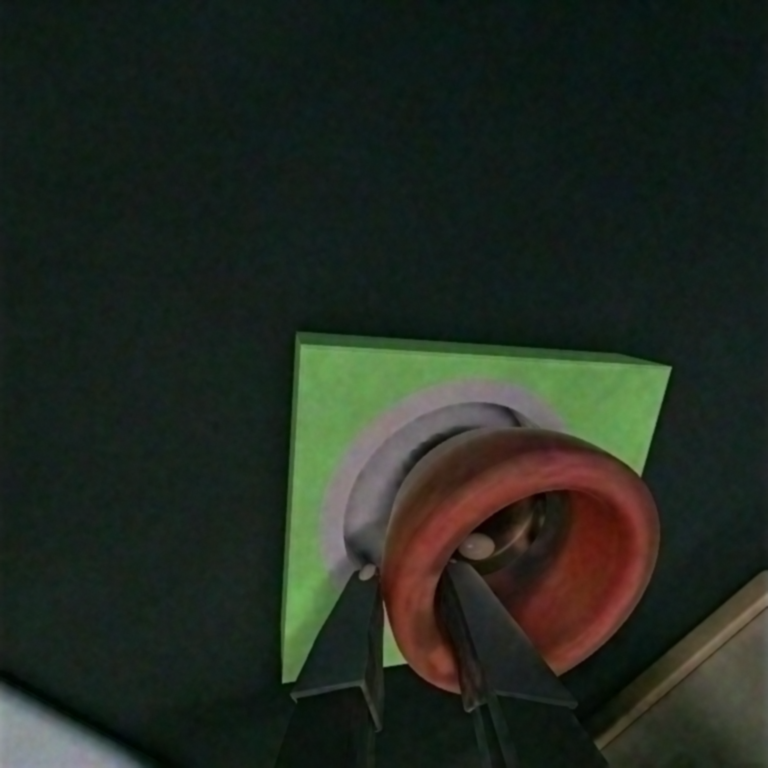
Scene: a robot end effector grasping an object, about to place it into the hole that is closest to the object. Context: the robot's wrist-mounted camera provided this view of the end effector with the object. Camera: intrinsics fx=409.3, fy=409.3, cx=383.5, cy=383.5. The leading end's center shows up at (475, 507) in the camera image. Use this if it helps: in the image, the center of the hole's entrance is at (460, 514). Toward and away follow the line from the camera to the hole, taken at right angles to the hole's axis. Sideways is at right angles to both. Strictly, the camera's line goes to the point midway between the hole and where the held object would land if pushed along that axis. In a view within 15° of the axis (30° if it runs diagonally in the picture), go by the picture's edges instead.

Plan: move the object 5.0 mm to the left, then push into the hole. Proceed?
Yes. It's already straight, so go ahead.
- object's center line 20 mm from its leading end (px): (511, 552)
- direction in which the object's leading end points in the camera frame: [-0.25, -0.31, 0.92]
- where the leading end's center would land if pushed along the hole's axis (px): (472, 502)
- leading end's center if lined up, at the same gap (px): (463, 518)
